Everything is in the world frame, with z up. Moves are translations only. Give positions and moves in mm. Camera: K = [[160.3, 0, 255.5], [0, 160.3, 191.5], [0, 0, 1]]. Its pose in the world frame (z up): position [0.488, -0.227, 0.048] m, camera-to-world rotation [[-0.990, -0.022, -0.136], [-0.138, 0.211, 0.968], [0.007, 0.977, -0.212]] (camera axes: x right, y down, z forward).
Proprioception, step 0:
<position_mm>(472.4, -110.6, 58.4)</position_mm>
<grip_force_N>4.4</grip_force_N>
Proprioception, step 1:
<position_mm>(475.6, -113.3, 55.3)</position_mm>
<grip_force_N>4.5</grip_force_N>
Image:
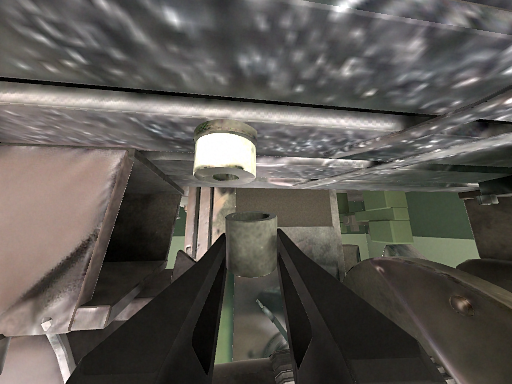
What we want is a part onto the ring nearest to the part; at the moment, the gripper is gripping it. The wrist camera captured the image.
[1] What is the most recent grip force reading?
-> 4.5 N

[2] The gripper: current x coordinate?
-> 475.6

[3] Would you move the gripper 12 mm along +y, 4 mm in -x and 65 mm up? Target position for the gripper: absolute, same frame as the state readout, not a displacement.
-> (471.6, -101.3, 120.3)

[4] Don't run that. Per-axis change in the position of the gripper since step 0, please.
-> (3.2, -2.7, -3.1)
